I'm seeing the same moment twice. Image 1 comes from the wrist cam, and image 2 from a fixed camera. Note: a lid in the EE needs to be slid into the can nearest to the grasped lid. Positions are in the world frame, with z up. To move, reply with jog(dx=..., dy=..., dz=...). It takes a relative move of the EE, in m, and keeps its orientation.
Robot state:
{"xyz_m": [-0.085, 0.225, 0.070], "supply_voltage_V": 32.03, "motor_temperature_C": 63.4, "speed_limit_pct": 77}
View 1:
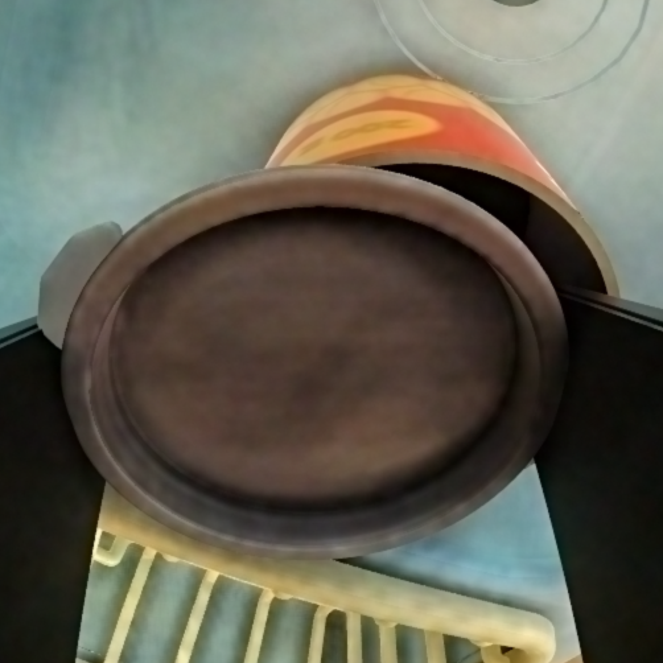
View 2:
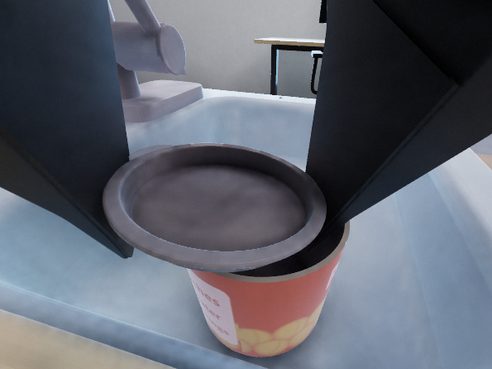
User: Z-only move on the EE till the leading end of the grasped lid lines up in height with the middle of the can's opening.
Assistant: jog(dx=0.000, dy=0.000, dz=-0.004)
